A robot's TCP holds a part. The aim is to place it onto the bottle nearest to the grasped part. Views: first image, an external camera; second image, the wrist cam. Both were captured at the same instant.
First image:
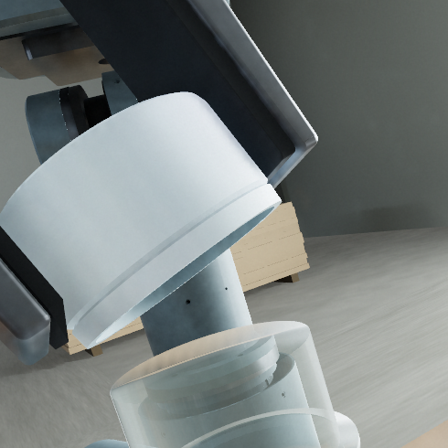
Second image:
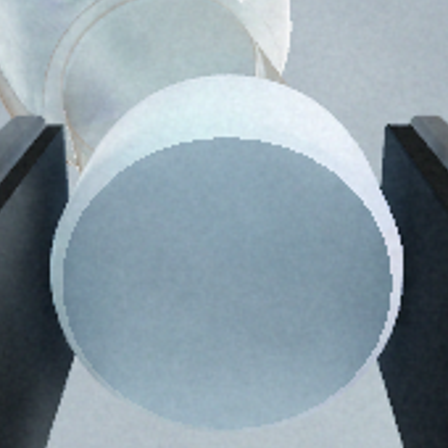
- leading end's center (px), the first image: [188, 273]
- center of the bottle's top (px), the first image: [212, 356]
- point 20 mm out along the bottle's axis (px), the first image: [174, 237]
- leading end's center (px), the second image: [228, 219]
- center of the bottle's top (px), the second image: [197, 158]
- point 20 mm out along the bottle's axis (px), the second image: [239, 248]
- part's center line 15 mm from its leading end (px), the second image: [227, 273]
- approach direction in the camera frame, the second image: [-0.29, -0.59, 0.75]
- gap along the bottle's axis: 14.1 mm
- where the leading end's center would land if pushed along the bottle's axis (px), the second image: [199, 159]
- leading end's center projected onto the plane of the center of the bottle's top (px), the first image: [215, 355]
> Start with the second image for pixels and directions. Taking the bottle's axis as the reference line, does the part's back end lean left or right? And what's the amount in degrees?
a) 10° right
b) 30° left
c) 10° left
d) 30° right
c
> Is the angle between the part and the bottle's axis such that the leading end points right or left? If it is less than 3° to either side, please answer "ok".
right
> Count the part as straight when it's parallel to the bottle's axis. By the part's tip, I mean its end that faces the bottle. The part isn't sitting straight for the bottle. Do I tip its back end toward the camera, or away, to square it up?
Away
